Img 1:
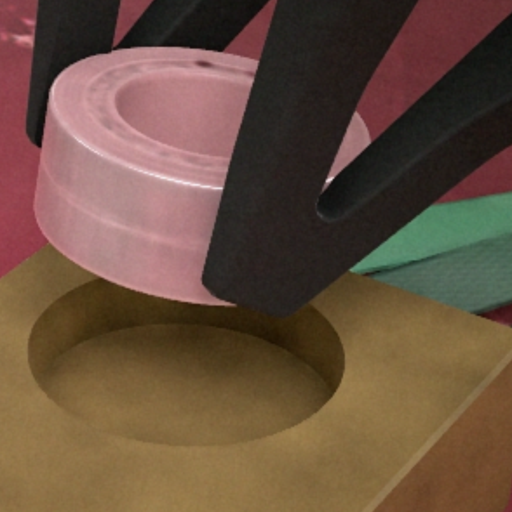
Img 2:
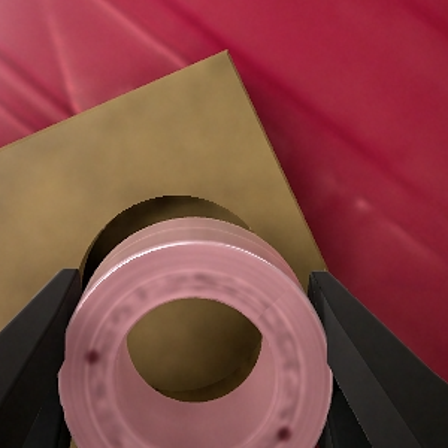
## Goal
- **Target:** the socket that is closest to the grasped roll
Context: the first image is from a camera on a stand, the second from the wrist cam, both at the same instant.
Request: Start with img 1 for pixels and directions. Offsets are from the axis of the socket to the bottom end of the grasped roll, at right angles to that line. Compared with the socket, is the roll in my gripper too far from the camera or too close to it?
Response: It's too far from the camera.

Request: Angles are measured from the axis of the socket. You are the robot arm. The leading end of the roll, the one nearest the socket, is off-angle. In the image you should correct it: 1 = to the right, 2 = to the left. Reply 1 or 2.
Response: 1

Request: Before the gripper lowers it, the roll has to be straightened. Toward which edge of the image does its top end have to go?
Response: Left

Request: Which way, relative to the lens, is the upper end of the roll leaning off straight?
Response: Away from the lens

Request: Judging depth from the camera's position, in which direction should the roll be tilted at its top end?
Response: Toward the camera's position
